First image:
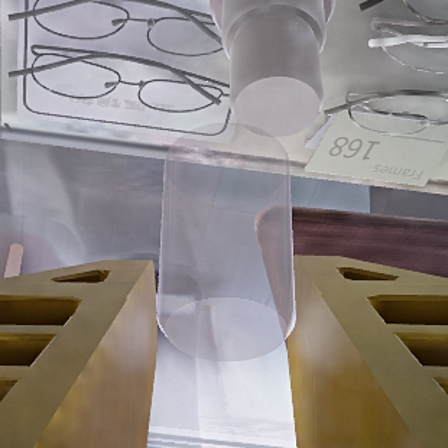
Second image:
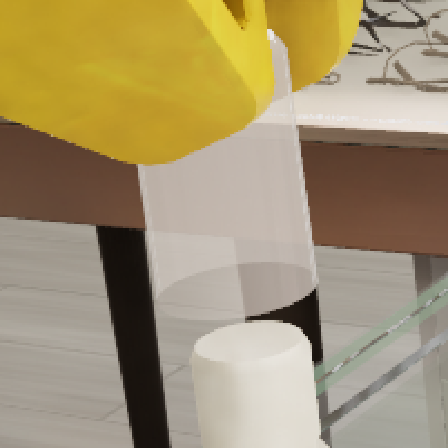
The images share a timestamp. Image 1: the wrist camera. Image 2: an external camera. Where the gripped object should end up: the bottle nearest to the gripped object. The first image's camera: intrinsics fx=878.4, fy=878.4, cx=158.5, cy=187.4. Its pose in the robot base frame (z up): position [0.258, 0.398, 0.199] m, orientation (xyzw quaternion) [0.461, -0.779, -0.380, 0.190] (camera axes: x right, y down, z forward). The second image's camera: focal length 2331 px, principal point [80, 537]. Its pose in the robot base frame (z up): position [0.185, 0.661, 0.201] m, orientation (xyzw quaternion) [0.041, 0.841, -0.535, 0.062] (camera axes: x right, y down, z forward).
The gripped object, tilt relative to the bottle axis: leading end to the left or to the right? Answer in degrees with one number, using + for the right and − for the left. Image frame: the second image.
0.6
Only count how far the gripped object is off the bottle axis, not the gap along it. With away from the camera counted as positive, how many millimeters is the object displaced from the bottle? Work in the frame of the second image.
-7.2 mm
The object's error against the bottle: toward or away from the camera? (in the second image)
Toward
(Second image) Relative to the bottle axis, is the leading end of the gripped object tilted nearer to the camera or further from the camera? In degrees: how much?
0.3° nearer
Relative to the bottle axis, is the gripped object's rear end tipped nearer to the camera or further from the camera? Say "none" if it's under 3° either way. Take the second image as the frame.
none
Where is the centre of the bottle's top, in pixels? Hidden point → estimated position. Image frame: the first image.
[276, 107]
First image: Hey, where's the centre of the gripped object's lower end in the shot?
[226, 166]
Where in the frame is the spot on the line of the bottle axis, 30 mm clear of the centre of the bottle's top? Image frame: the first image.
[285, 295]
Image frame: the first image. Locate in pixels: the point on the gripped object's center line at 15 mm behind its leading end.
[226, 258]
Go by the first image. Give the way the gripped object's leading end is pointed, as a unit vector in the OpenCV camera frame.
[0.05, -0.76, 0.65]
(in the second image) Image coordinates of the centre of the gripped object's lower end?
[236, 290]
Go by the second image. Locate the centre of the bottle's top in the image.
[248, 341]
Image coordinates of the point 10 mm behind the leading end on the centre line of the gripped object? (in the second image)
[223, 195]
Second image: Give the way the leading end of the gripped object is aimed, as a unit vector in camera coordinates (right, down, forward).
[0.16, 0.90, 0.41]
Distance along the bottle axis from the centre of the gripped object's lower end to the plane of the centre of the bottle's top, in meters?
0.0082 m
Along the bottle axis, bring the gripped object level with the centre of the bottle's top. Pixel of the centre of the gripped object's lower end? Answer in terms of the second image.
[246, 366]
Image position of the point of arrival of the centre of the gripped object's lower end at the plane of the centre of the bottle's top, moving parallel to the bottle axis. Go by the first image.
[227, 121]
